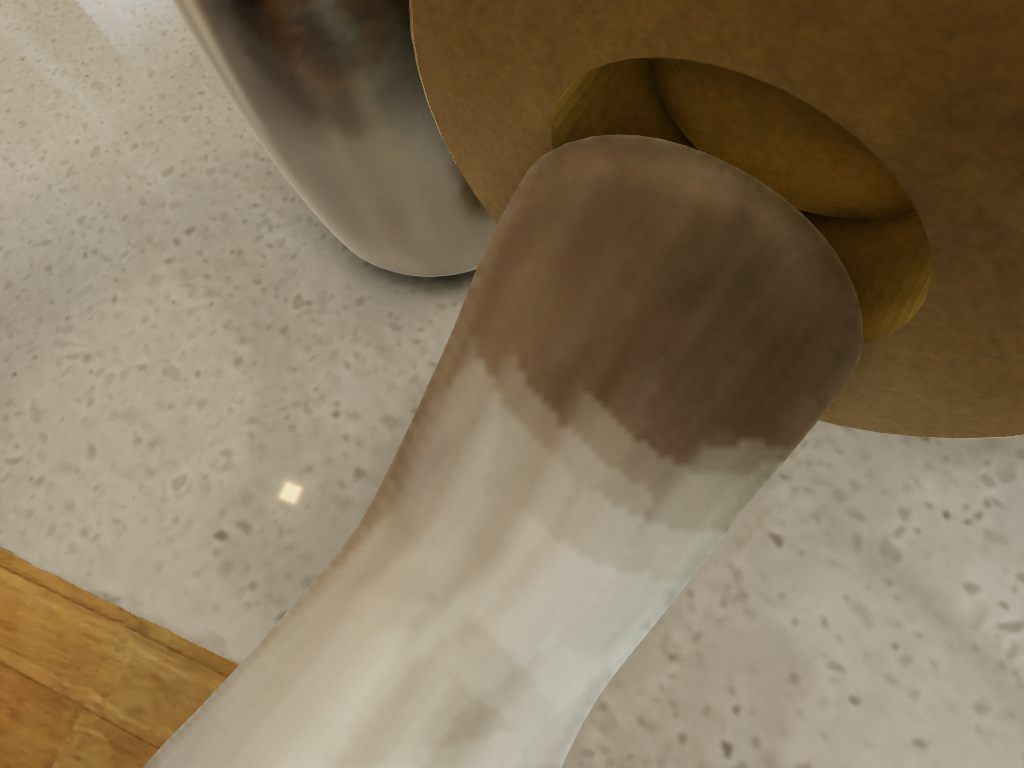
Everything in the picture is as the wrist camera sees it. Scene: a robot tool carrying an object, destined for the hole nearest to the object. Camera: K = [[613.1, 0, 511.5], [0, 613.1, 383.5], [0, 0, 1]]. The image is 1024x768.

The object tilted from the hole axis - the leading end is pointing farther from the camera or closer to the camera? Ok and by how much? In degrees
0.4 degrees closer
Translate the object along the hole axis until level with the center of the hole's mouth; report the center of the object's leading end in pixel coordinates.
[708, 230]
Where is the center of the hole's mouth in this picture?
[717, 225]
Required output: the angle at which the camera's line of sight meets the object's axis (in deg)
58.3
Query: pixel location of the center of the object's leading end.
[694, 252]
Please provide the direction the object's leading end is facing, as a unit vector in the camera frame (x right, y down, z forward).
[0.55, -0.81, 0.22]
